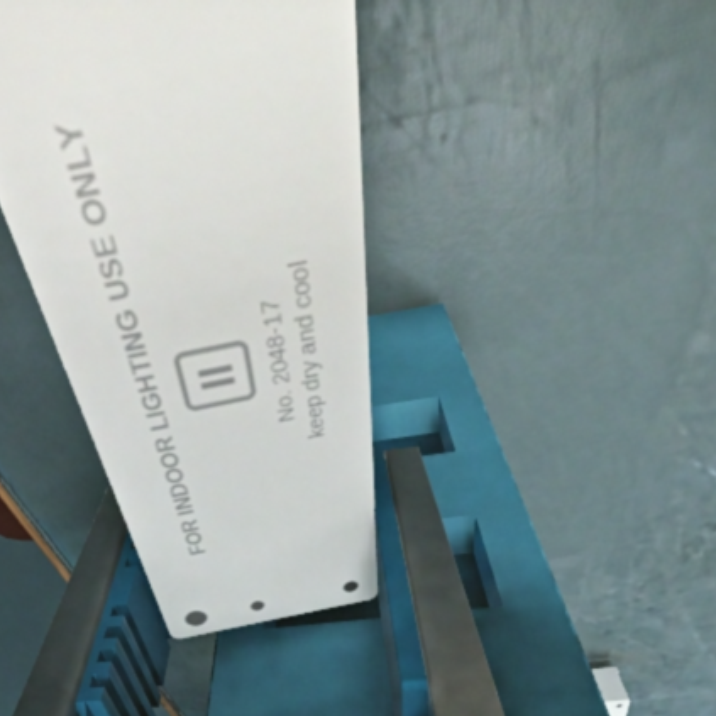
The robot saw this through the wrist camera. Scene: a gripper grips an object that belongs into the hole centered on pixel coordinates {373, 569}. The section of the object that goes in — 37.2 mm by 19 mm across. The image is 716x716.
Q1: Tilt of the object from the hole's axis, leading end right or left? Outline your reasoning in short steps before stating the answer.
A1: Leading end at x=268, y=582
50 mm back along its center line: x=214, y=325
If it were straight, that would be at x=193, y=331
The difference has a component of 21.3 px right
At about 7.42 px/mm, that's 21.3 / 7.42 = 2.9 mm
Its rear end leans asin(2.9 / 50) = 3° that way, so its leading end points left
Answer: Left

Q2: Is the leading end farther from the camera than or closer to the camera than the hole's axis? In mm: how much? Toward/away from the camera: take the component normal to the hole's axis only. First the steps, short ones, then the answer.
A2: Leading end at x=268, y=582, hole at x=373, y=569
Gap along the axis ≈ 3.8 mm
Pushed straight in, it lands at x=272, y=595
Its miss has a component of 5.5 px closer to the camera
Scale that way ≈ 3.81 px/mm
Offset = 5.5 / 3.81 = 1.4 mm
Answer: Closer, 1.4 mm

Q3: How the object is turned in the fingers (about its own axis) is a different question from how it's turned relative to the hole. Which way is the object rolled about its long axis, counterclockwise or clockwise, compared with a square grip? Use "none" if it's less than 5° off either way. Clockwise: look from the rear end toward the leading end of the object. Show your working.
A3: Across its leading end, its midline runs from x=171, y=602 to x=364, y=562
Square in the fingers, that would run from x=172, y=589 to x=367, y=574
So it's rolled about 10° counterclockwise
Answer: Counterclockwise

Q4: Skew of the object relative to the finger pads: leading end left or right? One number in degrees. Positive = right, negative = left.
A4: 0

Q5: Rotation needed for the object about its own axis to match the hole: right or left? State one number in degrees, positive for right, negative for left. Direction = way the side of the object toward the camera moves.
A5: -11

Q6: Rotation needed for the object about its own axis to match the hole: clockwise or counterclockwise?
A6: Clockwise
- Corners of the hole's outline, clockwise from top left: x=268, y=539, x=475, y=514, x=503, y=606, x=263, y=629
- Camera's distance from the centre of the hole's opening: 12.0 cm
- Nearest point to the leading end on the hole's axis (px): x=371, y=555
